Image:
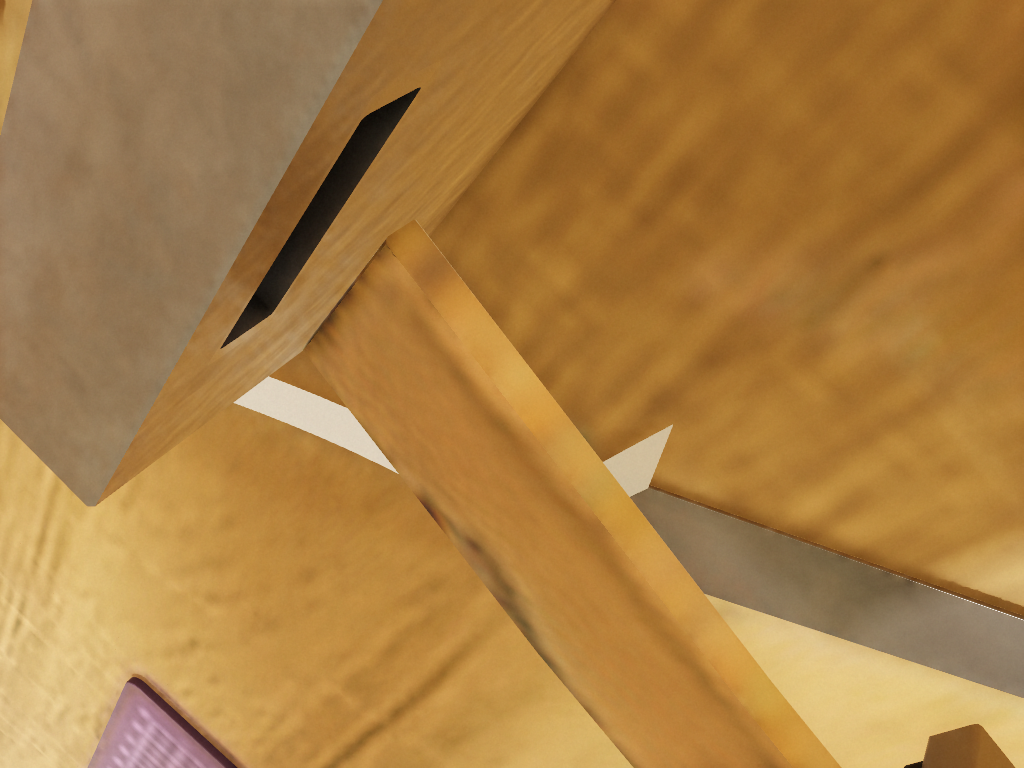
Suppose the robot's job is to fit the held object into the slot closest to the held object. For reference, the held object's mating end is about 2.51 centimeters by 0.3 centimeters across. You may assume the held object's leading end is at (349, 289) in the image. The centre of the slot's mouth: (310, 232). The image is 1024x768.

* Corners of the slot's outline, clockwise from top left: (363, 116), (423, 85), (272, 314), (218, 350)
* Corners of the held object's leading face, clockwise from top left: (380, 232), (412, 212), (325, 331), (300, 349)
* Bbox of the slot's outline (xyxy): [218, 85, 423, 350]
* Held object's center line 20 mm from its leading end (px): (508, 490)
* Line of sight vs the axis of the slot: 77°
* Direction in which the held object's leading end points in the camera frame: [-0.62, -0.78, -0.03]
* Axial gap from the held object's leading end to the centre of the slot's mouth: 4 mm
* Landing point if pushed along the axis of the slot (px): (308, 248)
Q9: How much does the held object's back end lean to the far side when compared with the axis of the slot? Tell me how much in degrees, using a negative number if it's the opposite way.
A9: 0
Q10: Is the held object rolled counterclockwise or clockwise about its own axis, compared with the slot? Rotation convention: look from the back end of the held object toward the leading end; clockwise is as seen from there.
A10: Counterclockwise
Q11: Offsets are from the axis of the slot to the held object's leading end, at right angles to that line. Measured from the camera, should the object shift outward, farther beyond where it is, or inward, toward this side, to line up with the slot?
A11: Inward
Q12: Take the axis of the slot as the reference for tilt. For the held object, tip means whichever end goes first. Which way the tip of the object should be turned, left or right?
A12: It should be turned to the left.
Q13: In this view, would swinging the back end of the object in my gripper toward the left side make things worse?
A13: Yes
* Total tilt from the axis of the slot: 6°
